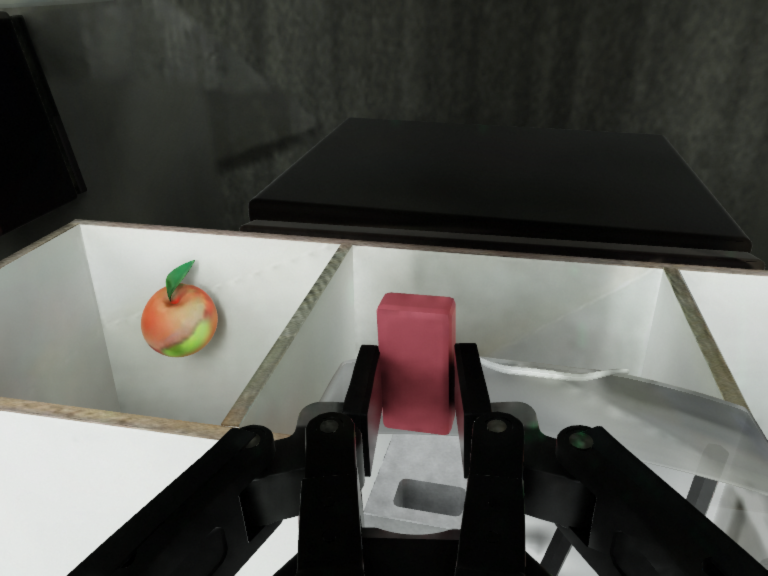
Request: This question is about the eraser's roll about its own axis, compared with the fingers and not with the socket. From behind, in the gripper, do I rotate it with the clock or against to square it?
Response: against

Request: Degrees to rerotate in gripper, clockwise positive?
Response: -11.2°

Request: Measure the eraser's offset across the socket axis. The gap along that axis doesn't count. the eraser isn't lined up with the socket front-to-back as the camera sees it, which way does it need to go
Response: back, away from the camera

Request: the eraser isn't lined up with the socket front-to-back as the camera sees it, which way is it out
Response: forward, toward the camera

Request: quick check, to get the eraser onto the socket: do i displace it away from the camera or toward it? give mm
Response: away from the camera, 5.5 mm

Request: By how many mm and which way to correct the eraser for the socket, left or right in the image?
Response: 3.5 mm right
